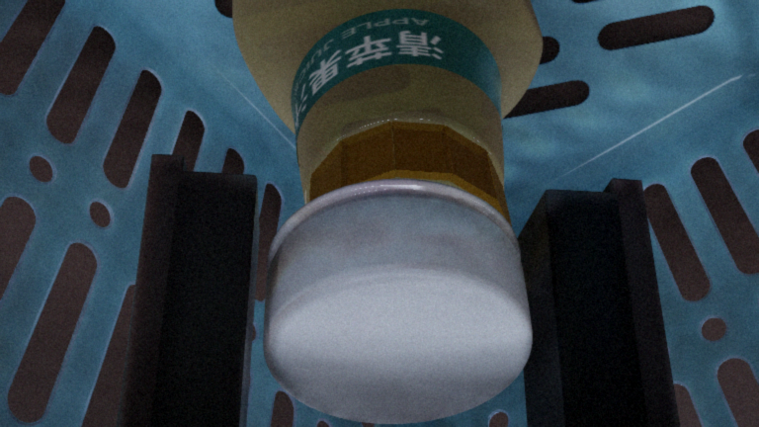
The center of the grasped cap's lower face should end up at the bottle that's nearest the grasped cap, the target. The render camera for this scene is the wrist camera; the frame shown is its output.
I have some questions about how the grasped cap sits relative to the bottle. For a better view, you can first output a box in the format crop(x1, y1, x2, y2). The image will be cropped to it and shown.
crop(260, 37, 650, 427)
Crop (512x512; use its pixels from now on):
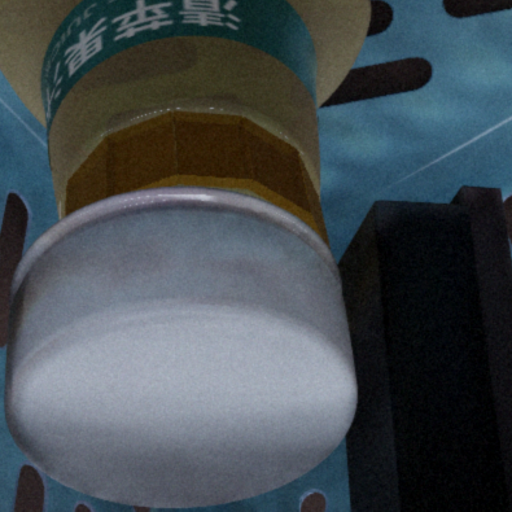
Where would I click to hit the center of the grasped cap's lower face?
(175, 301)
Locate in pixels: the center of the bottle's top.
(195, 282)
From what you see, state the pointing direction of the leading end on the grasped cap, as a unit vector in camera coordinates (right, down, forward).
[-0.03, -0.72, 0.69]
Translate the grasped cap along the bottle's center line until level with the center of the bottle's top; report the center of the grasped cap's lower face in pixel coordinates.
(174, 283)
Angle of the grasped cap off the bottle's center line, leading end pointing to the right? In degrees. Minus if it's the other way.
1
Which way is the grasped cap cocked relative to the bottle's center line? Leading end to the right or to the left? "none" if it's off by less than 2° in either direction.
none
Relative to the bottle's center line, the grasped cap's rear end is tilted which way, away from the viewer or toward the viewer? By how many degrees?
Away, 6°
